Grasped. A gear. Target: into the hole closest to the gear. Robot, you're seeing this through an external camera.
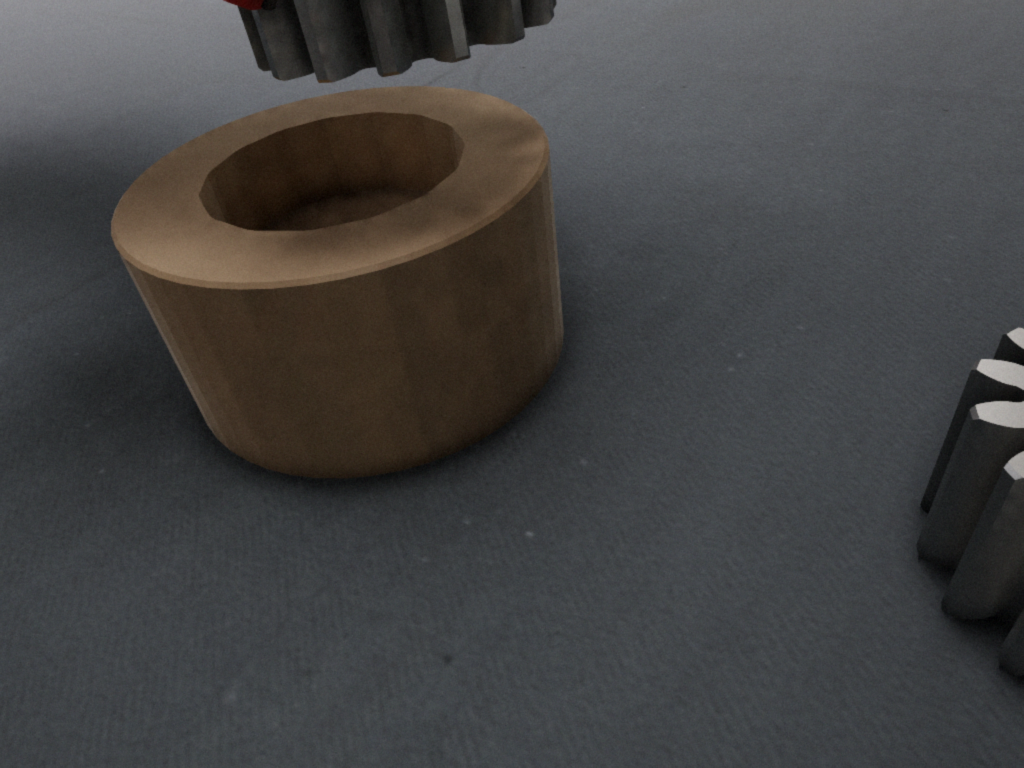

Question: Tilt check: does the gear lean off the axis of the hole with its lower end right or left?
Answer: Right
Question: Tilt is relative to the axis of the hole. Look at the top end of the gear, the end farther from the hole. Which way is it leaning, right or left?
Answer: Left
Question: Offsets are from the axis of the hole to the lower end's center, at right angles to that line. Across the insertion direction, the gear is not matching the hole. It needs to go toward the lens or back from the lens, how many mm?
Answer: Back from the lens, 8.3 mm.
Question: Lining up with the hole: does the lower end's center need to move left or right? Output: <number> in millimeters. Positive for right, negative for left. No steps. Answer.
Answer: -15.5
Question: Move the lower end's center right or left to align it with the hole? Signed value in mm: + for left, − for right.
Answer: 15.5
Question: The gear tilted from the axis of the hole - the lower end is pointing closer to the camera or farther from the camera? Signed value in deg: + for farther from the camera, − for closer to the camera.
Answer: -4
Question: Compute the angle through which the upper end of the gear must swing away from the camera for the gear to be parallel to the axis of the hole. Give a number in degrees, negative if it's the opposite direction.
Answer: -4
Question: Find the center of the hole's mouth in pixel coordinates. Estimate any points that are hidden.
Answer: (333, 164)
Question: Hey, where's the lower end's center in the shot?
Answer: (408, 35)
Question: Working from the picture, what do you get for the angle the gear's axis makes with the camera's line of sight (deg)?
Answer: 79
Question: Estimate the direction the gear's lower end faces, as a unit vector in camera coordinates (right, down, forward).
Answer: [0.15, 0.79, 0.60]
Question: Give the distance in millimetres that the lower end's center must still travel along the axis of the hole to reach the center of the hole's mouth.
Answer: 19.7 mm
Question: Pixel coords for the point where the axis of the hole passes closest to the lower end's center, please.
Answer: (298, 38)
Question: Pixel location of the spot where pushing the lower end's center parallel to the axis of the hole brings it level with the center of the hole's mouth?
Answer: (433, 166)
